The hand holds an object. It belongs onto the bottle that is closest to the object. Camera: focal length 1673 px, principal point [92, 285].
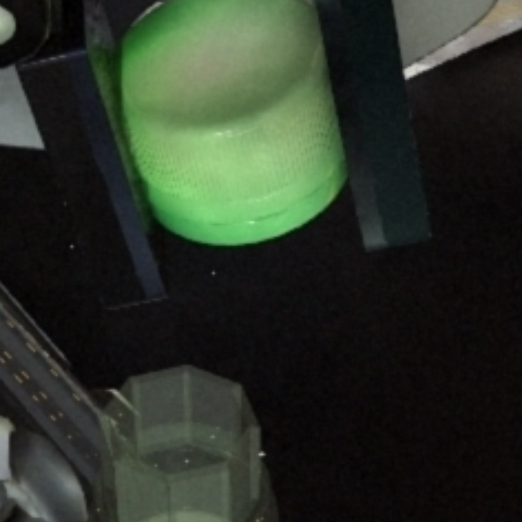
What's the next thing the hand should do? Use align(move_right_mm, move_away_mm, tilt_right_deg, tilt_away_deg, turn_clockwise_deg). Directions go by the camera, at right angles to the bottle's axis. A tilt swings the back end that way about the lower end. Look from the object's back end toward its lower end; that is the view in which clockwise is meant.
align(-8.9, -6.8, 10, 7, 0)
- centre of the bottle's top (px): [178, 422]
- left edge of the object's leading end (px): [140, 182]
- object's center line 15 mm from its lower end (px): [220, 71]
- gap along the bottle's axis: 36 mm
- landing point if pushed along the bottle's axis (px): [246, 382]
